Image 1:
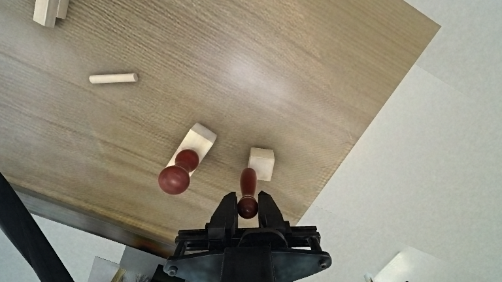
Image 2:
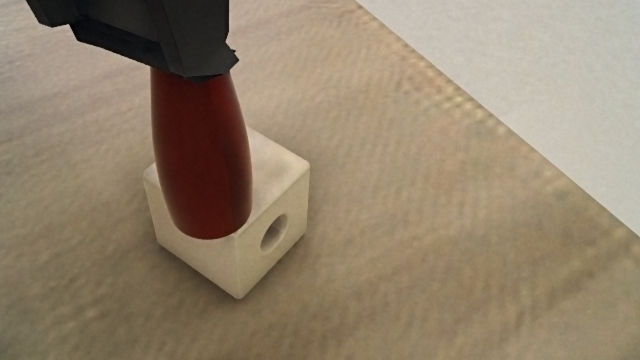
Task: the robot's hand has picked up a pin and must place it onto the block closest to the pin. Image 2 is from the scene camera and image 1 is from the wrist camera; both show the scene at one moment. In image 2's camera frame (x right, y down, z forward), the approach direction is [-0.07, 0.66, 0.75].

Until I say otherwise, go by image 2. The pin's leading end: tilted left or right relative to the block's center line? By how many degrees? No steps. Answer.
3° right

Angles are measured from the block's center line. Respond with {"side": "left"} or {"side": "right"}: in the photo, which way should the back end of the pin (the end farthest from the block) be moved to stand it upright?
{"side": "right"}

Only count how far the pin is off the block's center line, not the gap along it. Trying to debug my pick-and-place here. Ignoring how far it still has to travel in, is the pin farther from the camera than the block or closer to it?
Closer

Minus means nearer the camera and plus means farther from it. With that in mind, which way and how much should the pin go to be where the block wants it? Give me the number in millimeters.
+14.6 mm

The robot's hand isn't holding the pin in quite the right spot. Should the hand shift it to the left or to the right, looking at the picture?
It should shift it to the right.

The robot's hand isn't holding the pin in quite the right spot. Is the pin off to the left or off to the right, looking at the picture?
It's off to the left.

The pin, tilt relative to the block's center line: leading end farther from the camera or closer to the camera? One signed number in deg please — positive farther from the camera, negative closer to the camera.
-2
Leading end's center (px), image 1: [248, 174]
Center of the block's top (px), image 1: [260, 169]
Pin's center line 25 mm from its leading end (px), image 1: [248, 185]
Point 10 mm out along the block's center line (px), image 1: [261, 173]
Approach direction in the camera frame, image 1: [-0.01, -0.35, 0.94]
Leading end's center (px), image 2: [211, 209]
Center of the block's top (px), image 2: [227, 166]
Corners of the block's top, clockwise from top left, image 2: [139, 171], [221, 107], [312, 161], [234, 235]
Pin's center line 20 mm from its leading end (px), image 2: [201, 143]
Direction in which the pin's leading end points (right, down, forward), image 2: [-0.02, 0.68, 0.73]
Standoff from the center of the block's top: 2.2 mm
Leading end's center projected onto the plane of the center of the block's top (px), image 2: [212, 215]
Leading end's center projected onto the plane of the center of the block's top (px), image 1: [248, 173]
